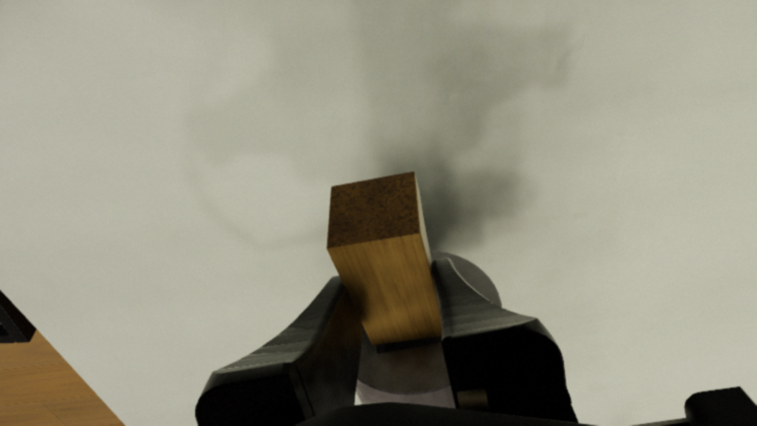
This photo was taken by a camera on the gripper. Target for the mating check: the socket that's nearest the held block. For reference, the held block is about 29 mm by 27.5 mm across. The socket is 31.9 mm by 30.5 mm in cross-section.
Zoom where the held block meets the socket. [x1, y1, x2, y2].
[270, 156, 540, 426]
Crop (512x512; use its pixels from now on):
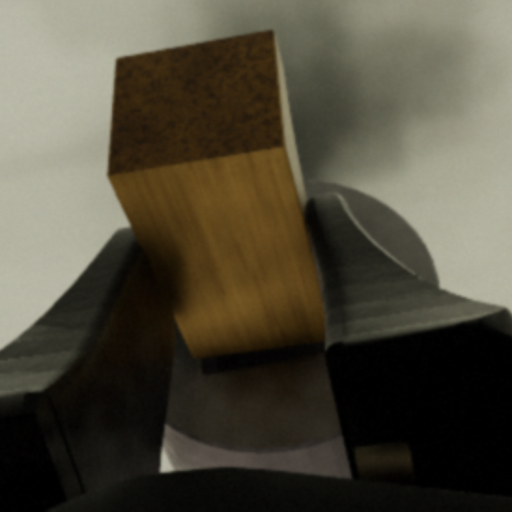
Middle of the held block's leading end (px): (259, 290)
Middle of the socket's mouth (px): (273, 298)
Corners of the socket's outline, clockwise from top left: (194, 256), (337, 228), (362, 346), (202, 375)
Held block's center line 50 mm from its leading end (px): (205, 132)
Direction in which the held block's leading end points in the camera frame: [0.23, 0.68, 0.70]
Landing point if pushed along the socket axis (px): (261, 294)
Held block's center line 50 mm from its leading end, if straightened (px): (205, 119)
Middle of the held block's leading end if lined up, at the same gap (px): (271, 294)
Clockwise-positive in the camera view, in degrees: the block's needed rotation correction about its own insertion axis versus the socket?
-4°
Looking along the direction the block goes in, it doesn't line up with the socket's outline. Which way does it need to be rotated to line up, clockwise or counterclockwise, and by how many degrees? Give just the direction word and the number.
counterclockwise 4
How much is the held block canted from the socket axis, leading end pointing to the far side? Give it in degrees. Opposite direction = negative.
4
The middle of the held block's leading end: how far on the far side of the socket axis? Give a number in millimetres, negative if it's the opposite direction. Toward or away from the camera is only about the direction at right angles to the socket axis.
1.9
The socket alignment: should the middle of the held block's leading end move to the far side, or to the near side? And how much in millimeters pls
Near side, 1.9 mm
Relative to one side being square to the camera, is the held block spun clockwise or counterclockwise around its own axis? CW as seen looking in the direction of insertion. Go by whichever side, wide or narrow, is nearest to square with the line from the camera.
Clockwise
